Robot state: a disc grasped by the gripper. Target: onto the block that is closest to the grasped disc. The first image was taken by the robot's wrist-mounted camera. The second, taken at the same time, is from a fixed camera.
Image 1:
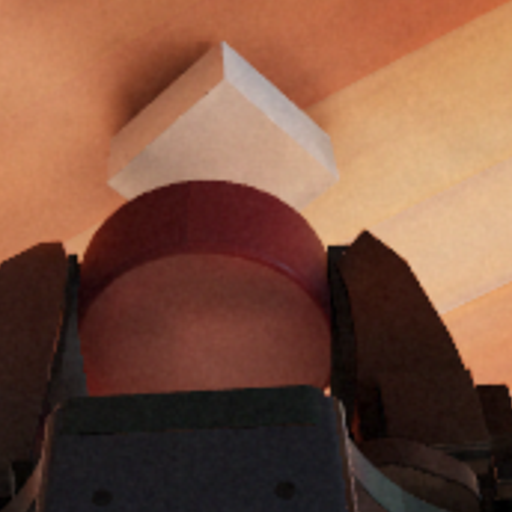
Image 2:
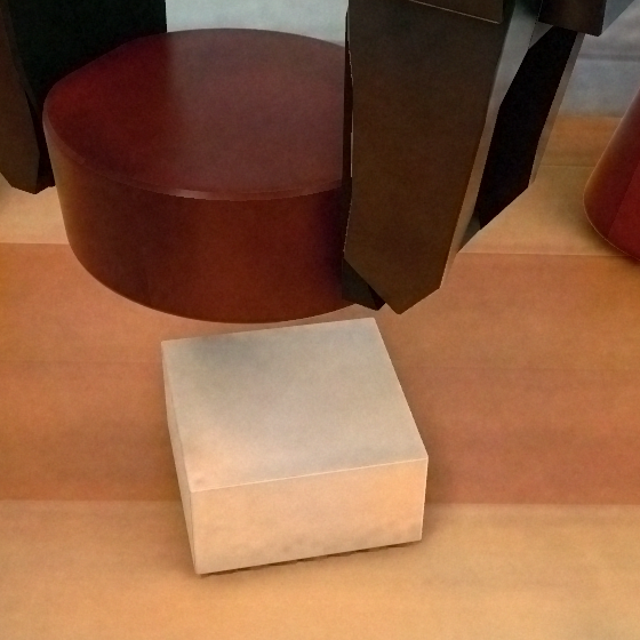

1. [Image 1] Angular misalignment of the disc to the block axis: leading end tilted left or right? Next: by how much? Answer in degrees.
1° right
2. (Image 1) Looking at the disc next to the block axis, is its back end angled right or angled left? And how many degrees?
1° left
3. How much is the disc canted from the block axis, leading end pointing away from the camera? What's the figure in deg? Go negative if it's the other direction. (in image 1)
2
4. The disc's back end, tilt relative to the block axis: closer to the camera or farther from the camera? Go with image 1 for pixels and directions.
closer
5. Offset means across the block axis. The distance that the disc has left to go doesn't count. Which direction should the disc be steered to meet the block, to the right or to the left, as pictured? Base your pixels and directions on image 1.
It should be steered to the right.
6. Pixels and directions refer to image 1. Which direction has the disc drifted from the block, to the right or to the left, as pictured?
It has drifted to the left.
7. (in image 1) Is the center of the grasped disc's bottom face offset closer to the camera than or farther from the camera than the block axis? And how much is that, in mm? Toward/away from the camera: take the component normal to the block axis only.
2.8 mm farther
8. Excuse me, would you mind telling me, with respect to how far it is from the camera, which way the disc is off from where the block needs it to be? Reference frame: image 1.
Too far from the camera
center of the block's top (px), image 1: x=223, y=181
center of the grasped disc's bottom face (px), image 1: x=205, y=285
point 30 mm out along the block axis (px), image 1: x=229, y=287
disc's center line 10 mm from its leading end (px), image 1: x=205, y=324
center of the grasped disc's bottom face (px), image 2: x=247, y=228
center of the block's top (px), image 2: x=289, y=396
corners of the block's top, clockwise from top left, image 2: x=158, y=339, x=375, y=315, x=431, y=458, x=187, y=492
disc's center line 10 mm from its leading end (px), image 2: x=246, y=149
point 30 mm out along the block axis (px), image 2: x=287, y=195
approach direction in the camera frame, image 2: [-0.06, 0.76, 0.65]
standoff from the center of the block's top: 25.7 mm
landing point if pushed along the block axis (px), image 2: x=252, y=398
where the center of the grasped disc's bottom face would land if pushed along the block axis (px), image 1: x=202, y=195
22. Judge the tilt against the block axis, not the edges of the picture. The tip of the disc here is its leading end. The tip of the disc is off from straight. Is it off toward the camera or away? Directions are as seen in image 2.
toward
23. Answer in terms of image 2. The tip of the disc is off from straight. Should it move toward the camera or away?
away
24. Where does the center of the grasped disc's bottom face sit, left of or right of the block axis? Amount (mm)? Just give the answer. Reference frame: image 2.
4.7 mm left
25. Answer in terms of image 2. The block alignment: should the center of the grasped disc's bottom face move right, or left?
right
